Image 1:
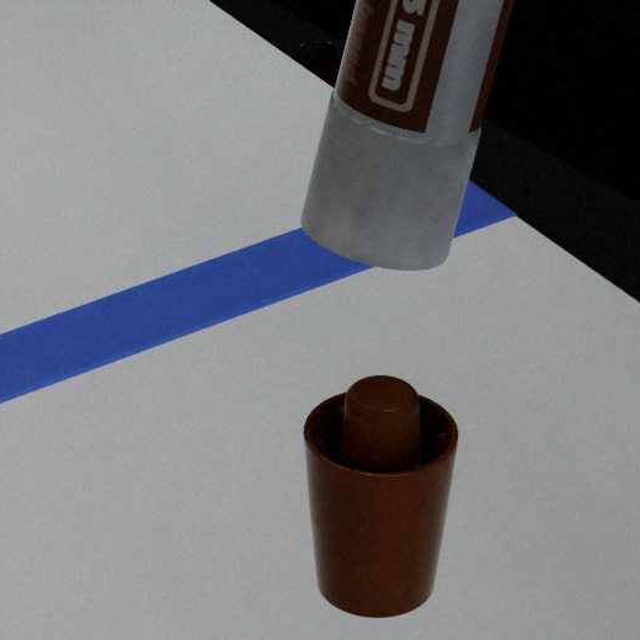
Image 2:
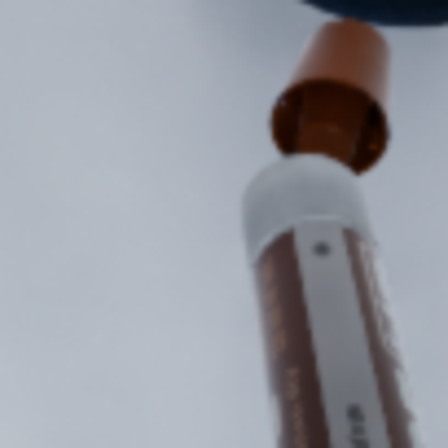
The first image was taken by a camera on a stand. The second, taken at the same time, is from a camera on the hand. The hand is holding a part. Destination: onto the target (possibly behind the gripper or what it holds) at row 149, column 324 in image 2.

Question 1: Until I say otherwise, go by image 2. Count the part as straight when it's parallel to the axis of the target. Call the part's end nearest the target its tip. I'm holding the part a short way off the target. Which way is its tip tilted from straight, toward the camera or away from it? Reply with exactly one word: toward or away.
away
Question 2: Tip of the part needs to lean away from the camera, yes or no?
No
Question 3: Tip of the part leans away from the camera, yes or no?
Yes
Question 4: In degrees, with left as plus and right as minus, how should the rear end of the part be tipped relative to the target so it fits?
+15°
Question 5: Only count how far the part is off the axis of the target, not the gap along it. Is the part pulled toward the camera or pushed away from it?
pulled
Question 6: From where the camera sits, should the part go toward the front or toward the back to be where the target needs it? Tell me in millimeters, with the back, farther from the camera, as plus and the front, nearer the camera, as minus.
+3.0 mm
